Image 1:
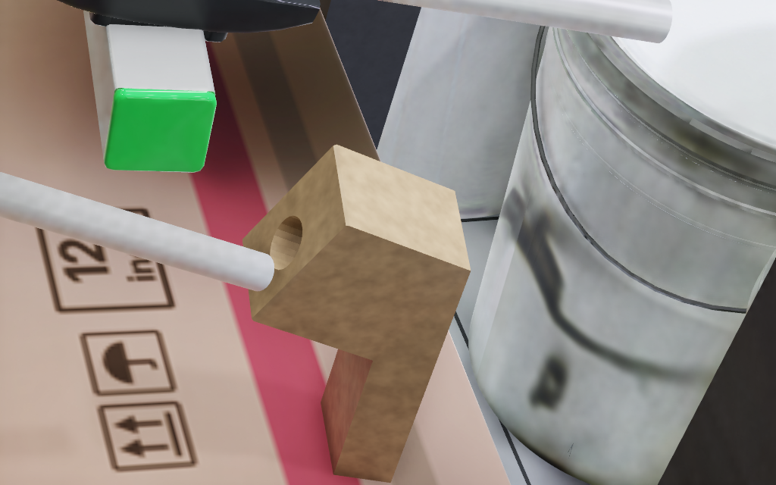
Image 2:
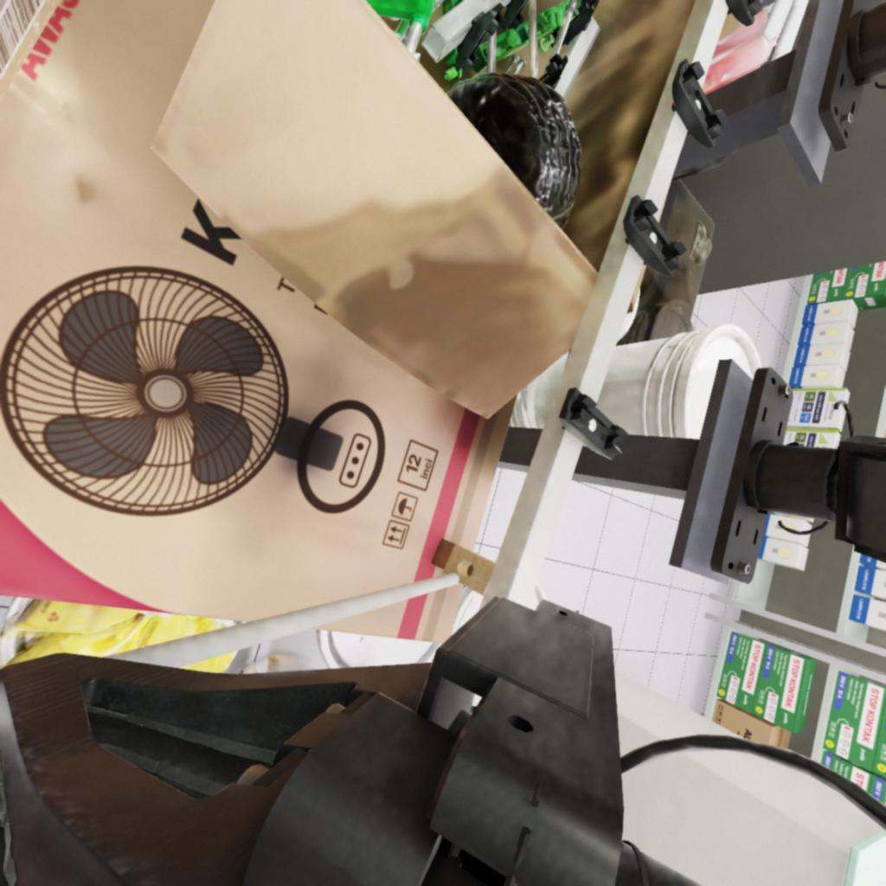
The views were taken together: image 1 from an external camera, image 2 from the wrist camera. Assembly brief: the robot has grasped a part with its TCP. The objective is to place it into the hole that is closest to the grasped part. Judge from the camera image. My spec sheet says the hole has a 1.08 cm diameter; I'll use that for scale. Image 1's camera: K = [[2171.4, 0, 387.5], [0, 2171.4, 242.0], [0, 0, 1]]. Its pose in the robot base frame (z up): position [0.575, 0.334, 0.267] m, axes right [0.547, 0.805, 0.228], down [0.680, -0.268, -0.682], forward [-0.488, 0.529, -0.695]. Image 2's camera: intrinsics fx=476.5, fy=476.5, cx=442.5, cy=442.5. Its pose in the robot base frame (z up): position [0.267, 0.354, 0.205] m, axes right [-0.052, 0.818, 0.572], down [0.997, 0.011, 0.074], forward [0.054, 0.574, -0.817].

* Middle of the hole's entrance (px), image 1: [286, 242]
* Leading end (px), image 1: [260, 272]
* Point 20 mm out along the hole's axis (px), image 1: [198, 211]
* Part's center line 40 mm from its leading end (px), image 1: [97, 223]
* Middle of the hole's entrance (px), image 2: [465, 568]
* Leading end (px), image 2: [453, 578]
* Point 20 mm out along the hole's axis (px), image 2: [451, 563]
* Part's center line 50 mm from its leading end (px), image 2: [415, 589]
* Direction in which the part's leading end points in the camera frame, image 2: [0.41, 0.15, 0.90]
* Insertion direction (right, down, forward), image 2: [0.45, 0.36, 0.82]
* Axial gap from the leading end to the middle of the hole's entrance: 5.9 mm
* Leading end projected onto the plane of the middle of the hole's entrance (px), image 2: [457, 580]
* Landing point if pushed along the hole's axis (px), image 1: [286, 281]

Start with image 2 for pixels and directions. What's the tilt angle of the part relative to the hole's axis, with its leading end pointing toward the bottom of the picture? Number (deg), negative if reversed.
-11

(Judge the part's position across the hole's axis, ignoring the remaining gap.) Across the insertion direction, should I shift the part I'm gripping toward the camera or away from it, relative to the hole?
I should shift it toward the camera.

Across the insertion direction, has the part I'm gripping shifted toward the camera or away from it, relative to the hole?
It has shifted away from the camera.

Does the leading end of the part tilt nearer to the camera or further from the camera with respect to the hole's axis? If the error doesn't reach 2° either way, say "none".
Further

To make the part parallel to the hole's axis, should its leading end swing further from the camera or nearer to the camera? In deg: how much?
Nearer, 6°

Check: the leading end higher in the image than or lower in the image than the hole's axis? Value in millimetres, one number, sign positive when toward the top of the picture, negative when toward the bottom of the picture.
-8.0

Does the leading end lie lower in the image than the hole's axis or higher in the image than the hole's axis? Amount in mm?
Lower, 8.0 mm
